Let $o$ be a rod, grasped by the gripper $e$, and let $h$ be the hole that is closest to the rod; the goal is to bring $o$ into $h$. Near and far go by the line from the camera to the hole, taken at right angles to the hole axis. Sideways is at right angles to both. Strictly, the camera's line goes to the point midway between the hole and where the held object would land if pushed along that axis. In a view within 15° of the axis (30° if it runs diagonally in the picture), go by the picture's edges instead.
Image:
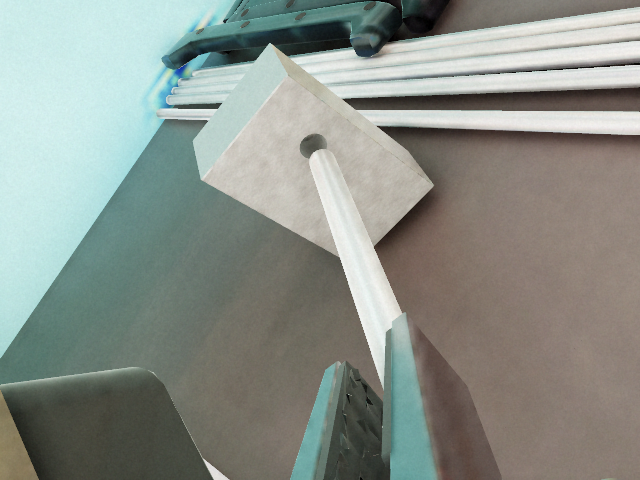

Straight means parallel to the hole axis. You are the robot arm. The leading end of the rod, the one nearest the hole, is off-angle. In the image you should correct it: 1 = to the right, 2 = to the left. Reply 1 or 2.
2

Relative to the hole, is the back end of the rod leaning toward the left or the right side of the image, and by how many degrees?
Toward the left side, 3 degrees

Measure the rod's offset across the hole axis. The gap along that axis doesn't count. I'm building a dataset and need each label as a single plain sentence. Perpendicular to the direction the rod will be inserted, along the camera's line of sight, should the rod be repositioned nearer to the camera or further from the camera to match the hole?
It should be repositioned further from the camera.

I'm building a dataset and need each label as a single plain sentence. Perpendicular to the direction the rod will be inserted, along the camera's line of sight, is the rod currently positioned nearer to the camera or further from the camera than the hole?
It is positioned nearer to the camera.

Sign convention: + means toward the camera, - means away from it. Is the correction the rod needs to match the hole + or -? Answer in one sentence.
The correction is -.

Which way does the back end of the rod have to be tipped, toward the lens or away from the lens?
Away from the lens

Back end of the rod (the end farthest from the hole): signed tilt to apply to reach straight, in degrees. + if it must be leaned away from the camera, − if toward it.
10°

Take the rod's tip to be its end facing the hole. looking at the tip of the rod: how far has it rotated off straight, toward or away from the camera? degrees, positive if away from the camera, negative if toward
+10°
